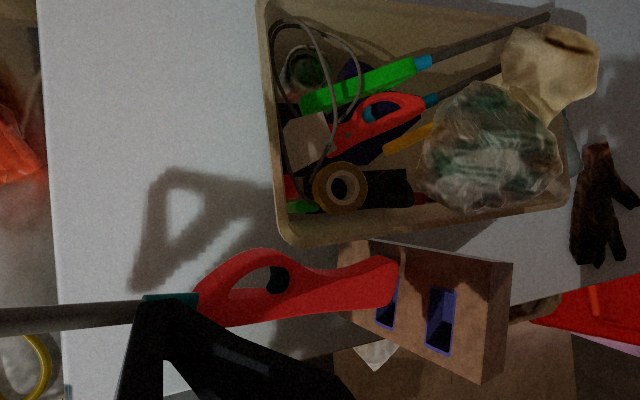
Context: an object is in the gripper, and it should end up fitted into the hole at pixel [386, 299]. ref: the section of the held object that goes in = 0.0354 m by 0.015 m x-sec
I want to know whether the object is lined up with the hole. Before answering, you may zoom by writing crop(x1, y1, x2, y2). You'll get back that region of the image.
crop(240, 120, 440, 320)
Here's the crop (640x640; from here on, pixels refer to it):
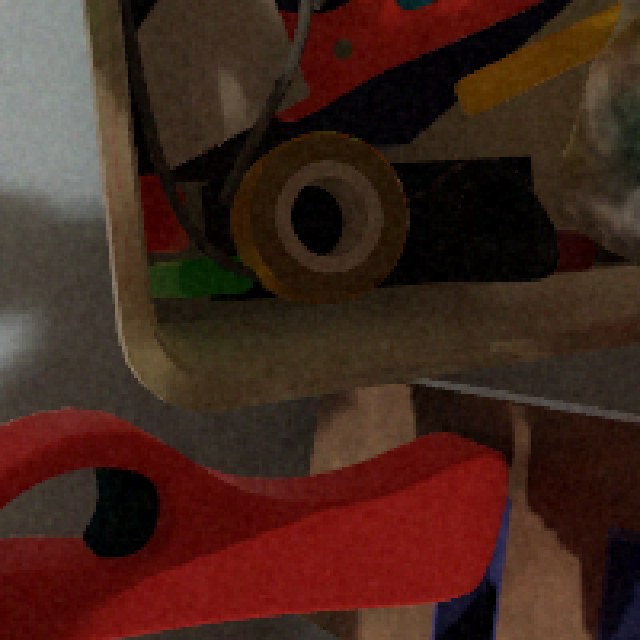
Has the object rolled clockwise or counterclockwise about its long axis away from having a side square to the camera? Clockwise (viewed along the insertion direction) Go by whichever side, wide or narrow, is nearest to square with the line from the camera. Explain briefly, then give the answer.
Across its leading end, its midline runs from [469, 553] to [488, 469]
Square to the camera, that would run from [484, 557] to [473, 467]
So it's rolled about 24° clockwise
=> clockwise
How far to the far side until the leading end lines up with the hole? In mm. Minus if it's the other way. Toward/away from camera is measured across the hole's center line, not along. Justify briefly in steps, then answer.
Leading end at [478, 511], hole at [469, 575]
Gap along the axis ≈ 0.2 mm
Pushed straight in, it lands at [479, 511]
Its miss has a component of 18.4 px to the near side
Scale that way ≈ 3.4 px/mm
Offset = 18.4 / 3.4 = 5.4 mm
=> 5.4
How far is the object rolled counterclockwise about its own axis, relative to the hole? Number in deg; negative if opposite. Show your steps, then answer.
Across its leading end, its midline runs from [469, 553] to [488, 469]
Matched to the hole, that would run from [473, 555] to [483, 467]
So it's rolled about 7° clockwise
=> -7
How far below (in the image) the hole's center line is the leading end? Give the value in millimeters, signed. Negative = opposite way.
-14.5
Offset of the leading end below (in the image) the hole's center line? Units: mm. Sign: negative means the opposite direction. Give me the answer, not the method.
-14.5
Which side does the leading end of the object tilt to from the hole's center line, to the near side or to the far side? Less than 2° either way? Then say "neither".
neither
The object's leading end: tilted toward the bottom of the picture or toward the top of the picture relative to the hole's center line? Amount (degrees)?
1° up
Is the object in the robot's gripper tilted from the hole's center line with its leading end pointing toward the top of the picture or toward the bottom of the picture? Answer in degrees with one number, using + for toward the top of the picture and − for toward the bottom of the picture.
1
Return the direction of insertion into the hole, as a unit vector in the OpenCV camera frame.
[0.76, 0.15, 0.63]
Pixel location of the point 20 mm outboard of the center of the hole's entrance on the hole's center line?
[414, 581]
